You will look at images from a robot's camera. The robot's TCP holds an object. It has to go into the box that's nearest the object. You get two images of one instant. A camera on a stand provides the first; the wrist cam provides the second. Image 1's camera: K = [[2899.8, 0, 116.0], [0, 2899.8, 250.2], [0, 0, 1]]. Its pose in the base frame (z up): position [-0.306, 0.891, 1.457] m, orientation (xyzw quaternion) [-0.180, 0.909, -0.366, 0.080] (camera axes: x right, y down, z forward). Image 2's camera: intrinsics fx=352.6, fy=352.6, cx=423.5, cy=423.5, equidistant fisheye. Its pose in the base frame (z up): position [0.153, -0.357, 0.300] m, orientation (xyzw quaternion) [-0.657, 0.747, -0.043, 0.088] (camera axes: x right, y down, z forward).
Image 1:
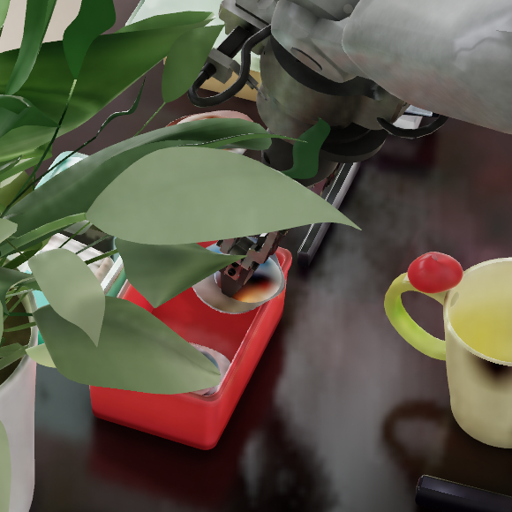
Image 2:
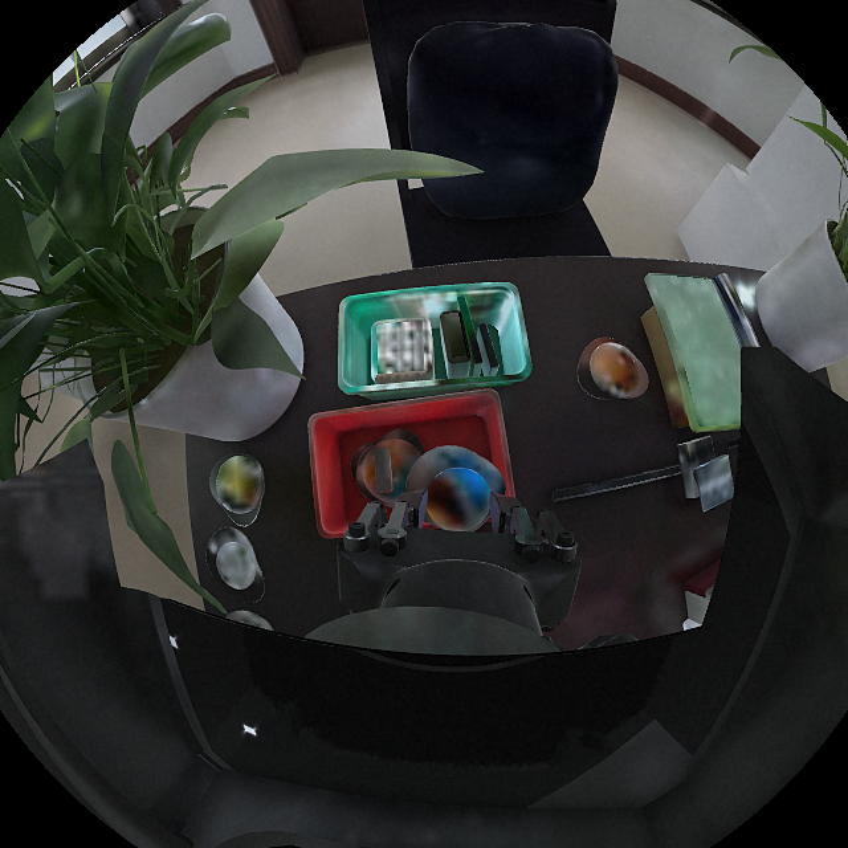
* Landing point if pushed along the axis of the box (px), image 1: [237, 281]
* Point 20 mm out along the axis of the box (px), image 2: [403, 462]
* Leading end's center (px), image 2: [455, 489]
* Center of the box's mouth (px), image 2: [407, 464]
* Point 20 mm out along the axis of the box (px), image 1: [189, 284]
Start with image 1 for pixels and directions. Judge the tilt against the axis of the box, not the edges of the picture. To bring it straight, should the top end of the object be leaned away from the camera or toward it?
Lean it 4.6 degrees away from the camera.
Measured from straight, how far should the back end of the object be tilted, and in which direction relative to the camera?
4.6°, away from the camera
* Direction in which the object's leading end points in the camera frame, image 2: [0.09, 0.05, 0.99]
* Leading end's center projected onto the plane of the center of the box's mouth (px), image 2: [455, 489]
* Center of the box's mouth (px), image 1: [189, 305]
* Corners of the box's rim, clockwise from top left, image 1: [166, 217], [288, 252], [212, 398], [86, 359]
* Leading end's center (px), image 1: [237, 274]
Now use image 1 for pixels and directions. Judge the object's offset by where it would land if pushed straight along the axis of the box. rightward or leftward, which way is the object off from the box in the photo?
rightward
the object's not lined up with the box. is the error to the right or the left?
to the right
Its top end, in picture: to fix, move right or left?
left
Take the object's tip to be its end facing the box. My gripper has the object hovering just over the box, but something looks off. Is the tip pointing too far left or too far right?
Too far left.
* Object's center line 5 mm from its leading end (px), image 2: [455, 490]
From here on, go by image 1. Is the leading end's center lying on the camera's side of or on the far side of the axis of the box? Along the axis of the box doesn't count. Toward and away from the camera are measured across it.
Far side
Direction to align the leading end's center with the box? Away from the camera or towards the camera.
Towards
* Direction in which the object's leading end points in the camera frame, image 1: [-0.09, 0.63, 0.77]
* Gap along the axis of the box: 6.9 mm
